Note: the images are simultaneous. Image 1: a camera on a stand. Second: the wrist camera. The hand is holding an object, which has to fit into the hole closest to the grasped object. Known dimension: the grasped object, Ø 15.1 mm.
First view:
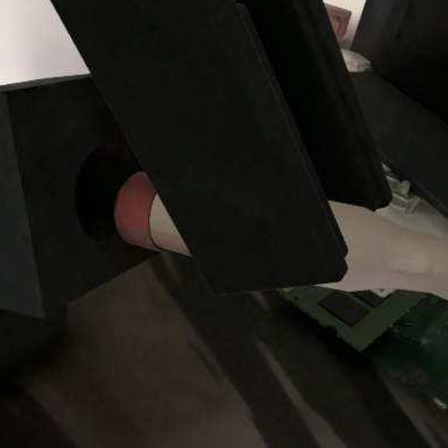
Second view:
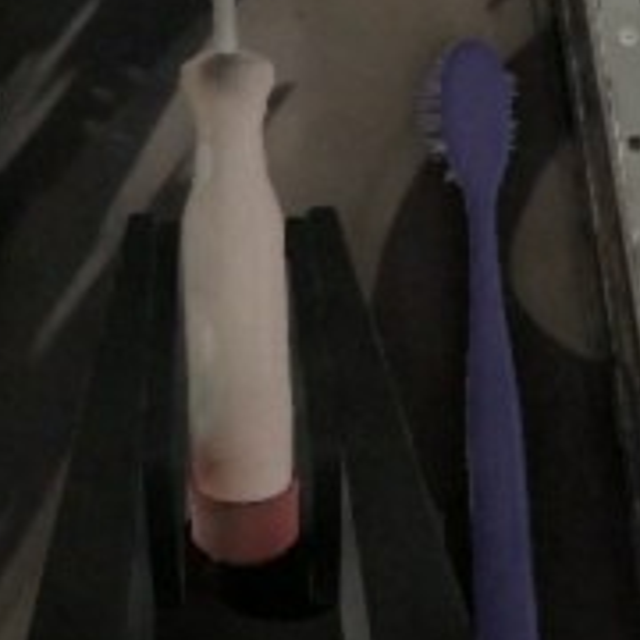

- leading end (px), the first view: [131, 206]
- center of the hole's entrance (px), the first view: [109, 194]
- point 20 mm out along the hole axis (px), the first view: [194, 199]
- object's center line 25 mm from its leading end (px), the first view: [243, 227]
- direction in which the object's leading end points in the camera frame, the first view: [-0.82, -0.16, 0.55]
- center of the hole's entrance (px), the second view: [279, 569]
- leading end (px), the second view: [245, 540]
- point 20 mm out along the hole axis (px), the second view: [277, 432]
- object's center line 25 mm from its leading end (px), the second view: [238, 364]
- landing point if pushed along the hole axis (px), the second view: [245, 545]
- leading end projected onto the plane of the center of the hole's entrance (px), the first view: [129, 206]
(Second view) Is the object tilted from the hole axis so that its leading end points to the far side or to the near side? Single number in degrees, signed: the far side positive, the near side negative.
-6.9
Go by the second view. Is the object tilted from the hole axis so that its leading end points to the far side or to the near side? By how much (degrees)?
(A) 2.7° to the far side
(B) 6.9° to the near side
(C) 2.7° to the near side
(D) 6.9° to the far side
B
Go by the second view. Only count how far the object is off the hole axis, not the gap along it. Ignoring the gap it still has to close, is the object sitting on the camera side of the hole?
No
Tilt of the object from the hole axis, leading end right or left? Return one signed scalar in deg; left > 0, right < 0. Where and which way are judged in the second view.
-1.4
